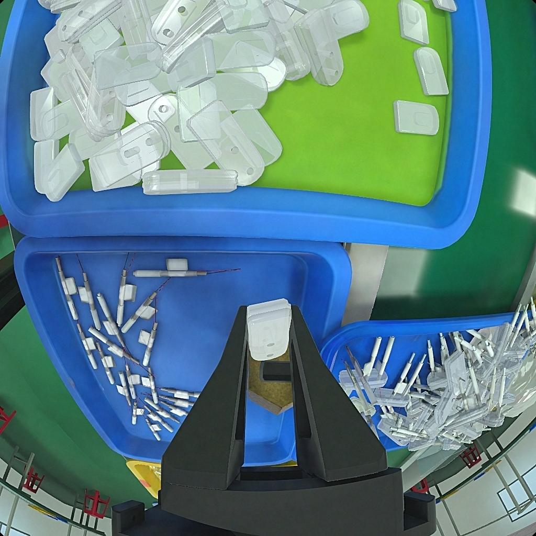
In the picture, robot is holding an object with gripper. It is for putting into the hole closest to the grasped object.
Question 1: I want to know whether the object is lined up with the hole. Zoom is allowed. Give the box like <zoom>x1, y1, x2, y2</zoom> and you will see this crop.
<zoom>200, 300, 310, 410</zoom>
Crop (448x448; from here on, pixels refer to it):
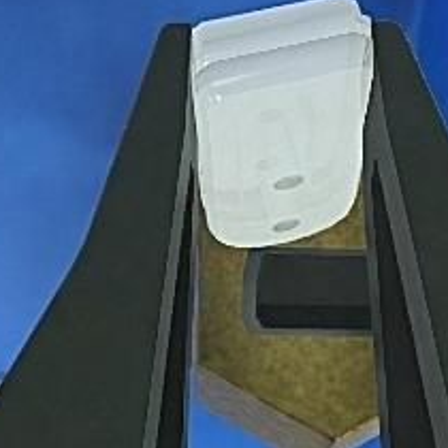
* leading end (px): (276, 214)
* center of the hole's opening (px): (333, 291)
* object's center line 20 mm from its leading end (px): (278, 155)
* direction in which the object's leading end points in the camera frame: [-0.01, 0.67, 0.74]
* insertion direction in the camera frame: [-0.07, 0.65, 0.76]
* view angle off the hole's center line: 19.2 degrees
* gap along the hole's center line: 8.3 mm
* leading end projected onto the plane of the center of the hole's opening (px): (272, 234)
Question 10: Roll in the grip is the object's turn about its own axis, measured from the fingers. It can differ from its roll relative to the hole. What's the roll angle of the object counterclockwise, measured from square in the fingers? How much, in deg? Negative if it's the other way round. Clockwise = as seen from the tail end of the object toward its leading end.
13.4
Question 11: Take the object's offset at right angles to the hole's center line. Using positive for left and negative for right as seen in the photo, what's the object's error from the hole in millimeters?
+11.4 mm
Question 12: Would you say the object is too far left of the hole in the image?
Yes
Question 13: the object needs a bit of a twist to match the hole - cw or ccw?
cw
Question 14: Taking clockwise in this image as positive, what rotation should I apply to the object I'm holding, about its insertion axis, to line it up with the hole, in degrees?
+15.0°
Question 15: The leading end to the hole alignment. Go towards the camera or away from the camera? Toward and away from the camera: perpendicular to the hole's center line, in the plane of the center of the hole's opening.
towards
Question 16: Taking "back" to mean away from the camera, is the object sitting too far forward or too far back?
too far back
